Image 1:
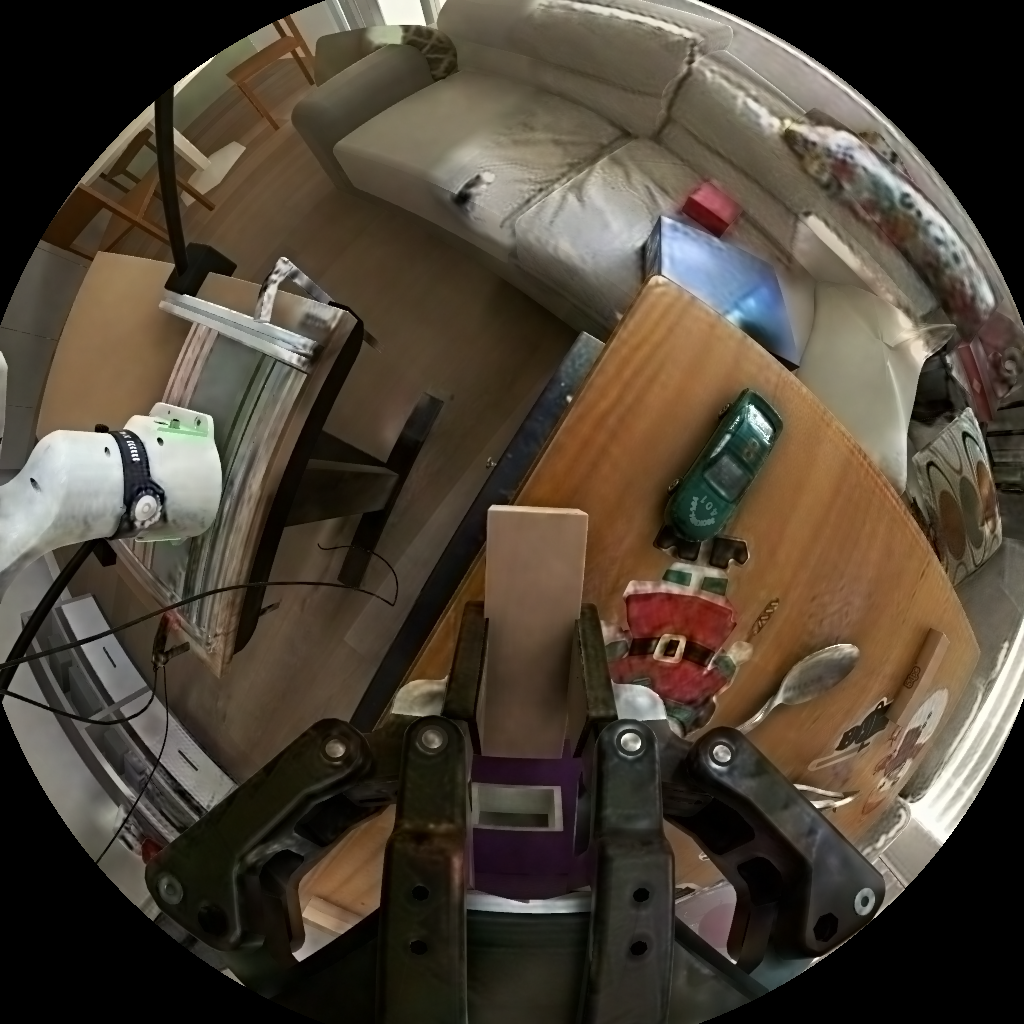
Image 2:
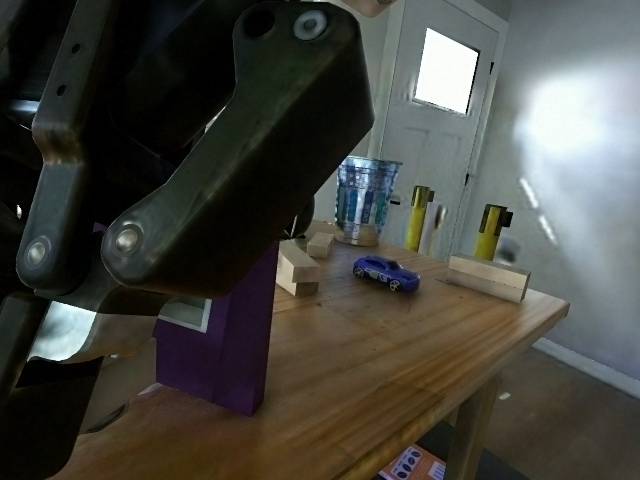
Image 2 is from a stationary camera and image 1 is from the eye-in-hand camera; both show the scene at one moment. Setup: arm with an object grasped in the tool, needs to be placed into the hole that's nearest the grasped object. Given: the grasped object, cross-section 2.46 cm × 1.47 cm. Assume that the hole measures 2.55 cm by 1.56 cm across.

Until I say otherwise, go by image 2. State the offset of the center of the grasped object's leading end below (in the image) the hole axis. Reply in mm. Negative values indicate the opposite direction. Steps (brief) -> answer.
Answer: Leading end at [125, 349], hole at [175, 297]
Gap along the axis ≈ 18.0 mm
Pushed straight in, it lands at [166, 335]
Its miss has a component of 35.4 px toward the bottom of the picture
Scale that way ≈ 2.79 px/mm
Offset = 35.4 / 2.79 = 12.7 mm
=> 12.7
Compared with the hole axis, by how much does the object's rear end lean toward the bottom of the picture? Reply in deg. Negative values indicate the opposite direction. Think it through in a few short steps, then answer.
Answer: Leading end at [125, 349]
10 mm back along its center line: [95, 365]
If it were straight, that would be at [96, 359]
The difference has a component of 5.8 px toward the bottom of the picture
At about 3.56 px/mm, that's 5.8 / 3.56 = 1.6 mm
Its rear end leans asin(1.6 / 10) = 9° that way, so its leading end points toward the top of the picture
=> 9
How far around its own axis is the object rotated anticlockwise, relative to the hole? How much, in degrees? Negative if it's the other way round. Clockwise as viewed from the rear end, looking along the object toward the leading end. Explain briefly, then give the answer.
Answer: Across its leading end, its midline runs from [125, 370] to [125, 327]
Matched to the hole, that would run from [125, 370] to [125, 328]
So it's rolled about 1° anticlockwise
=> 1
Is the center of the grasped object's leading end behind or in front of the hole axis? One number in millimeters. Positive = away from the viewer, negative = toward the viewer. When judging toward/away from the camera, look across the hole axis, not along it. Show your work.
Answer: Image 2: leading end at [125, 349], hole at [175, 297]
Image 1: leading end at [521, 743], hole at [515, 807]
Let g be the gap along the axis, d the offset away from image 2's camera, and s the offset downward in image 2
s ≈ 12.7 mm
In image 2 it looks 16.3 mm out along the axis: 0.64 g + 0.76 d - 0.06 s = 16.3
In image 1 it looks 0.1 mm across the axis (right is positive): 0.88 d - 0.48 s = 0.1
Solving: g = 18.3 mm, d = 7.0 mm
=> 7.0
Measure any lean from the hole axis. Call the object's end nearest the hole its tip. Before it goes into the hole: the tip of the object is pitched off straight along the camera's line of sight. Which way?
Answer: Toward the lens
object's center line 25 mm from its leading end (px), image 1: [526, 680]
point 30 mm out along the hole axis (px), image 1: [519, 757]
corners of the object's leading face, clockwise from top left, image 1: [484, 728], [557, 730], [561, 759], [480, 756]
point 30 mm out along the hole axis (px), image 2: [100, 311]
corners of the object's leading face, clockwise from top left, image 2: [95, 318], [157, 338], [156, 382], [96, 360]
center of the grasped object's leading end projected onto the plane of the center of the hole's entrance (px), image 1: [518, 773]
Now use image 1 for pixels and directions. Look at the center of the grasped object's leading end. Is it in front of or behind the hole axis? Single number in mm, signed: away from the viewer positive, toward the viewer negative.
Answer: 14.6
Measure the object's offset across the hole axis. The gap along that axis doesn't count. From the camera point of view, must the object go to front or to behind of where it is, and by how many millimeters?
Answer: To front, 14.6 mm
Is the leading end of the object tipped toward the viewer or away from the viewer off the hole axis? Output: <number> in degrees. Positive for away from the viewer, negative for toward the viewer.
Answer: -11
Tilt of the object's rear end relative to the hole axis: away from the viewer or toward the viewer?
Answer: away
